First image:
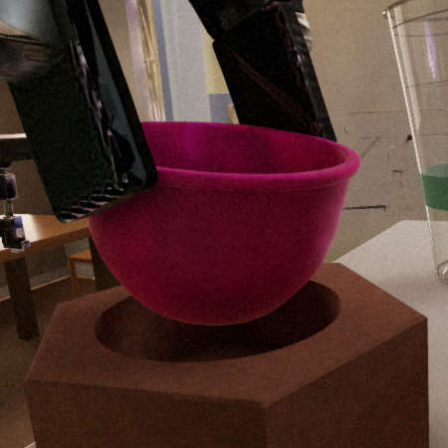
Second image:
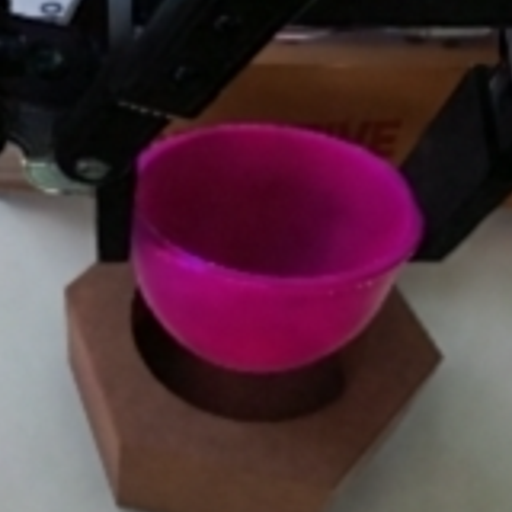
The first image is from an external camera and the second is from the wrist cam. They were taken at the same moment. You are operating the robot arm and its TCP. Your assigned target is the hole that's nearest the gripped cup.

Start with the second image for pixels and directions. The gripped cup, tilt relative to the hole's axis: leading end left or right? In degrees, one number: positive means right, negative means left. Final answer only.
3
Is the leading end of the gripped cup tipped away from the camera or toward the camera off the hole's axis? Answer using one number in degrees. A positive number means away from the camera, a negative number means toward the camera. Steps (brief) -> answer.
If it were straight, the gripped cup would be seen about 37° from end-on
It's seen about 49° from end-on
Its rear end leans 49 - 37 = 12° away from the camera, so its leading end points toward the camera
Answer: -12
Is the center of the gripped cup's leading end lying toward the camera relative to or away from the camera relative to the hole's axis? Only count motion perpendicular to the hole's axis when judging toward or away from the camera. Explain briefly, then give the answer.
The second image: leading end at [246, 321], hole at [247, 319]
The first image: leading end at [207, 291], hole at [217, 308]
Let g be the gap along the axis, d the offset away from the second image's camera, and s the offset to the right in the second image
s ≈ 0.0 mm
In the second image it looks -0.5 mm out along the axis: 0.61 g + 0.79 d = -0.5
In the first image it looks 4.3 mm out along the axis: 0.94 g - 0.28 d - 0.17 s = 4.3
Solving: g = 3.6 mm, d = -3.4 mm
Answer: Toward
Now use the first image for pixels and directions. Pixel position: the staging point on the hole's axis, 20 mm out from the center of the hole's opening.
[207, 223]
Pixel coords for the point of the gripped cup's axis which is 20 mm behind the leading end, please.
[212, 209]
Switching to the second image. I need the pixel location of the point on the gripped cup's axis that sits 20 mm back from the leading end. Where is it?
[259, 252]
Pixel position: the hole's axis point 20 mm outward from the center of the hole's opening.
[261, 265]
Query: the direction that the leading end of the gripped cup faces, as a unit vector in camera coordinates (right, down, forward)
[0.01, 0.74, 0.67]
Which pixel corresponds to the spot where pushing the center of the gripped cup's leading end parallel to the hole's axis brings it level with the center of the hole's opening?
[244, 330]
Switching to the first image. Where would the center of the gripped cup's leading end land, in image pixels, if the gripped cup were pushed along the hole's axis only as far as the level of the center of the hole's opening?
[209, 305]
